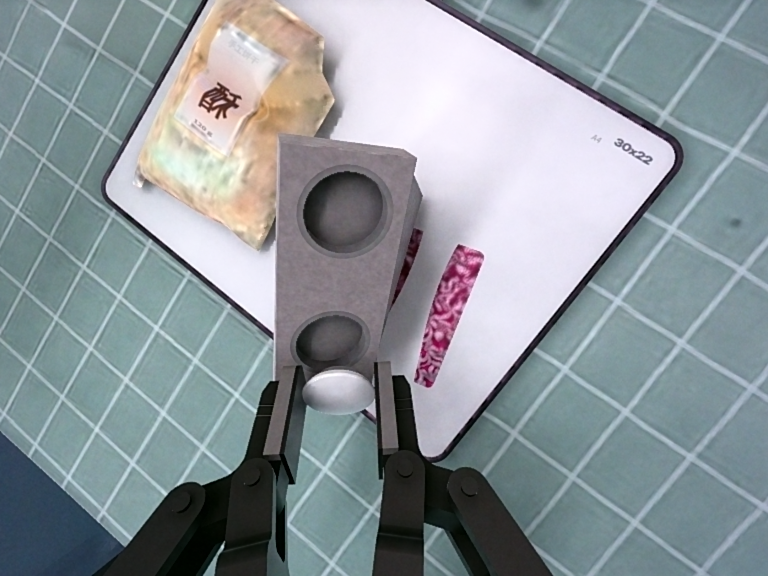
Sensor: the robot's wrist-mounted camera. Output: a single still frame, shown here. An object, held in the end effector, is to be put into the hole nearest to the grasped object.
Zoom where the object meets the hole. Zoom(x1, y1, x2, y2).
zoom(270, 270, 420, 420)
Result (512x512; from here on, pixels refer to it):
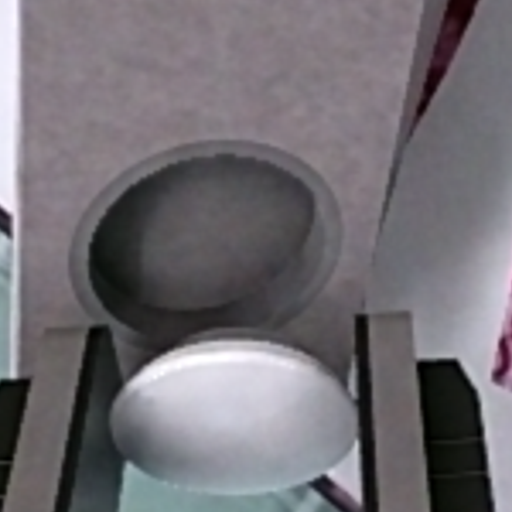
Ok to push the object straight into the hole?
Not yet. Tilt the object's rear end 13.3° right and 8.5° towards the camera, pivoting on its leading end. Move the object 8.6 mm towards the camera. Then slide it straight in.
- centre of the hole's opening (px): (209, 252)
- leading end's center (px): (238, 374)
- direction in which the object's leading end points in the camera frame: [-0.05, -0.67, 0.74]
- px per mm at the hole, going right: 8.0
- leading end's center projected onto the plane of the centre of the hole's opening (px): (221, 301)
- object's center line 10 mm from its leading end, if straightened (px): (253, 437)
